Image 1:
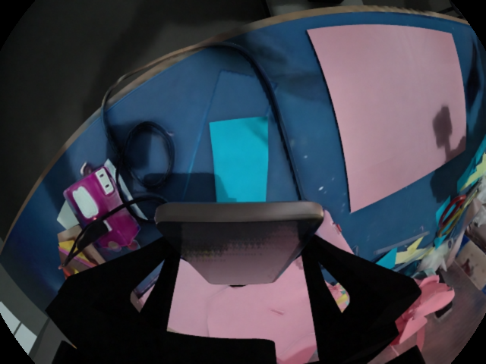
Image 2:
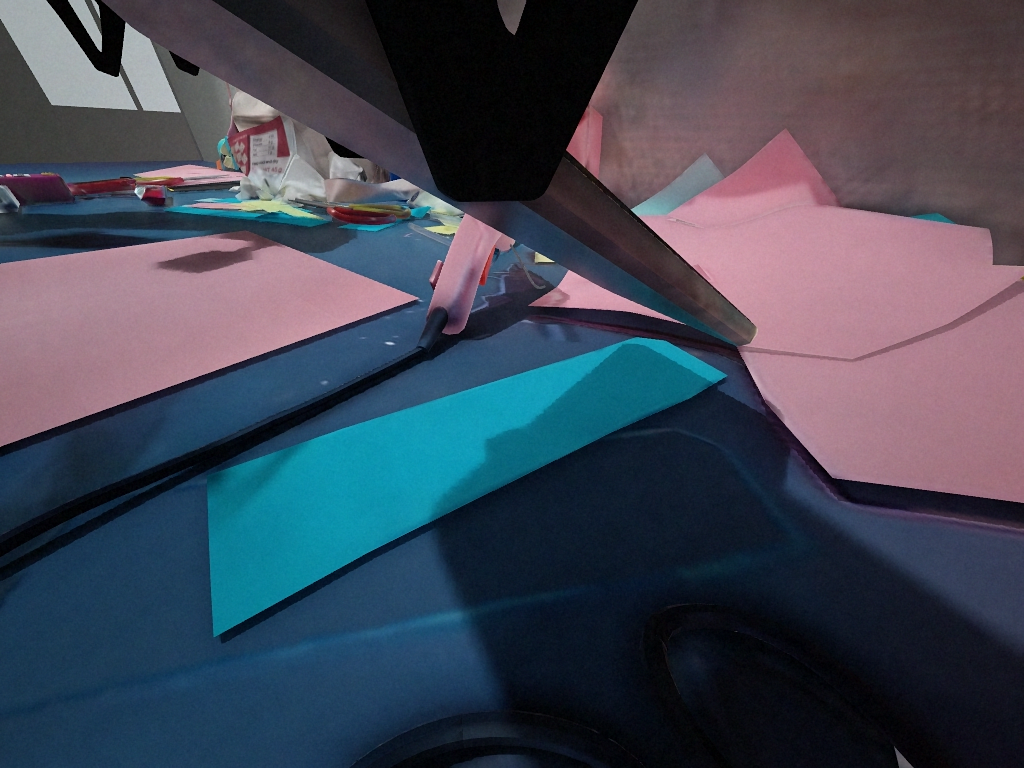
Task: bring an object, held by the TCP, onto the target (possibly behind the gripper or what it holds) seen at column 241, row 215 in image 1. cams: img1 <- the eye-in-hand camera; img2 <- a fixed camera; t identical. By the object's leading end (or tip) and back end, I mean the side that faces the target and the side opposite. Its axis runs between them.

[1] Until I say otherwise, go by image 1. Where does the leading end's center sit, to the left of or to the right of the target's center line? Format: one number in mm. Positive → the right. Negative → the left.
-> 0

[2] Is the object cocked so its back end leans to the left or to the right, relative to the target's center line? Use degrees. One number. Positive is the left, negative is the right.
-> -0.6

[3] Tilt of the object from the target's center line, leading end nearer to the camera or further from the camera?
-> Nearer
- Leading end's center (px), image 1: [241, 258]
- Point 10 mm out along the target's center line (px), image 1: [241, 220]
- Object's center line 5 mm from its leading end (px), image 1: [241, 264]
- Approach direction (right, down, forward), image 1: [-0.01, -0.38, 0.92]
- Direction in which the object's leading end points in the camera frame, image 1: [-0.02, -0.77, 0.64]
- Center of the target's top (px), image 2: [524, 414]
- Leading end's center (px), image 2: [534, 240]
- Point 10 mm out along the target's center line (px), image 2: [525, 394]
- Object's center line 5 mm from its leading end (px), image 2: [541, 222]
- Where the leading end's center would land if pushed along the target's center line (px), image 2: [523, 414]
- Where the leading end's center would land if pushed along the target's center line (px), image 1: [240, 215]
